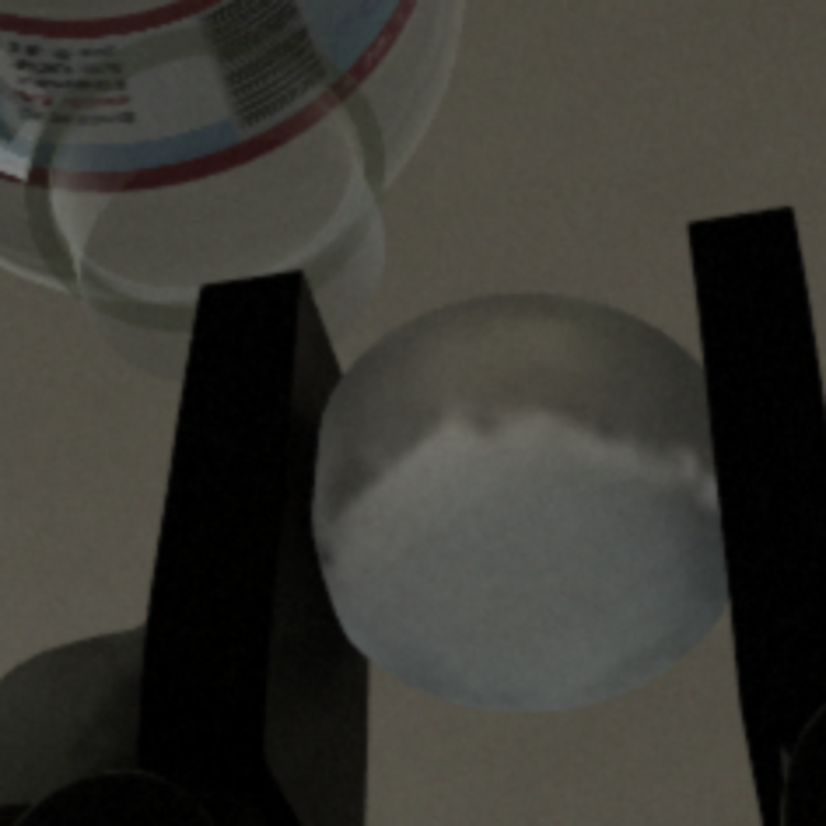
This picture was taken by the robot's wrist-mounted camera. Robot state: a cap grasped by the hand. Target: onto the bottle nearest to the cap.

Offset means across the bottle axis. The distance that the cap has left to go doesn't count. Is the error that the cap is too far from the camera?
Yes
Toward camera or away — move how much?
8 mm toward the camera.
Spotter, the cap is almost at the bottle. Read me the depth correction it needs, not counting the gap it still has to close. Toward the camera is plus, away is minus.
+8 mm
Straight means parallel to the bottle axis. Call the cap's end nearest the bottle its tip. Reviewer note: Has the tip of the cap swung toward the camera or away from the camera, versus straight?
The tip has swung 9° away from the camera.
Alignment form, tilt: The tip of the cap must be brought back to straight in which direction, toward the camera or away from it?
The tip must be brought back 9° toward the camera.
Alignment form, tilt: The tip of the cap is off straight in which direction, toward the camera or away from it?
The tip is off straight by 9° away from the camera.
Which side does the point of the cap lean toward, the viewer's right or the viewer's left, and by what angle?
The viewer's right, 16°
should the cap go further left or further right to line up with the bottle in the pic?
further left
